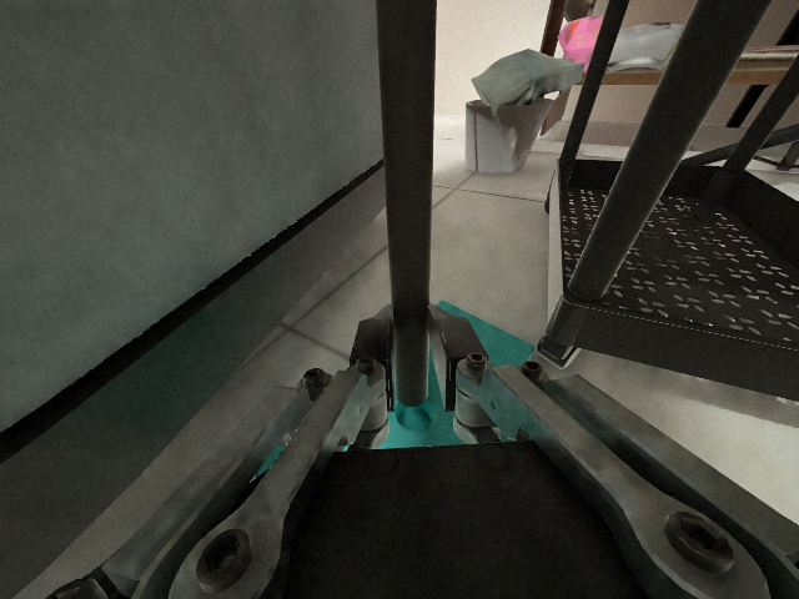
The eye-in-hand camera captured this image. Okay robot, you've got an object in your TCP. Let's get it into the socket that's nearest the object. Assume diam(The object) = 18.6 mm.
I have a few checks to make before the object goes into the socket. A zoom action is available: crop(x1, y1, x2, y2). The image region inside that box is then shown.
crop(330, 280, 520, 470)
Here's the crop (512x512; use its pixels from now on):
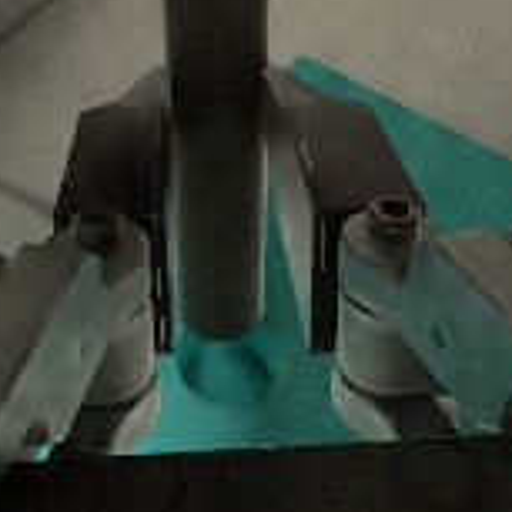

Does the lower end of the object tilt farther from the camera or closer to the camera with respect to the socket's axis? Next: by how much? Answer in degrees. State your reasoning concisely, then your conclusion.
If it were straight, the object would be seen about 30° from end-on
It's seen about 43° from end-on
Its top leans 43 - 30 = 13° farther from the camera, so its lower end points closer to the camera
Final answer: 13 degrees closer

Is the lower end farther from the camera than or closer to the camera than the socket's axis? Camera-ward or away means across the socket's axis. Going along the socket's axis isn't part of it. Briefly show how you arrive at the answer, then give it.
Lower end at (219, 307), socket at (225, 354)
Gap along the axis ≈ 12.5 mm
Pushed straight in, it lands at (220, 336)
Its miss has a component of 18.3 px farther from the camera
Scale that way ≈ 4.2 px/mm
Offset = 18.3 / 4.2 = 4.4 mm
Final answer: Farther
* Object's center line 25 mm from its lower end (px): (218, 217)
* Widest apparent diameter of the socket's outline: 100 px
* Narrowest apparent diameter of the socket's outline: 96 px
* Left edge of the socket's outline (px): (175, 355)
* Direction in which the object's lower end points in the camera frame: [0.03, 0.89, 0.46]
